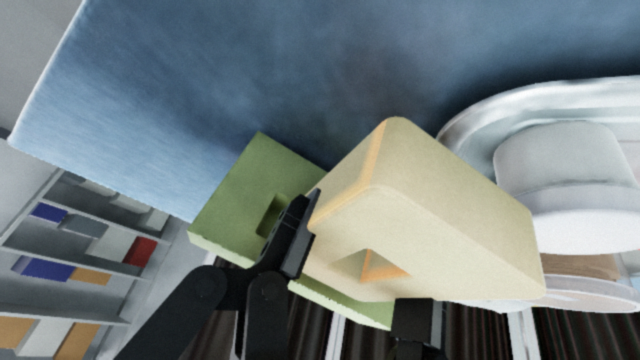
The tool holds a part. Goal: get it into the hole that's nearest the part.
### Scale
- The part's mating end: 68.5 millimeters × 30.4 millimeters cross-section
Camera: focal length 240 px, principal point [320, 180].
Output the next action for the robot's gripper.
Swing the part's rear end 3.9° toward the camera, pivoting on its leading end. Shift the part 14.4 mm up in the image and 0.7 mm toward the camera. Then slide it straight in.
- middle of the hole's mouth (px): [312, 235]
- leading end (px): [322, 256]
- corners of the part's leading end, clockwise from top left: [289, 212], [367, 256], [356, 301], [269, 256]
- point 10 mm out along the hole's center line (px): [318, 233]
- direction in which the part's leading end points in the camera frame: [-0.45, 0.40, 0.80]
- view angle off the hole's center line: 24.2°
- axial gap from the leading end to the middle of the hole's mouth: 4.3 mm
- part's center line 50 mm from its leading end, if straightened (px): [367, 245]
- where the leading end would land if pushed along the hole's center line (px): [320, 256]
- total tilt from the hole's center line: 4.0°
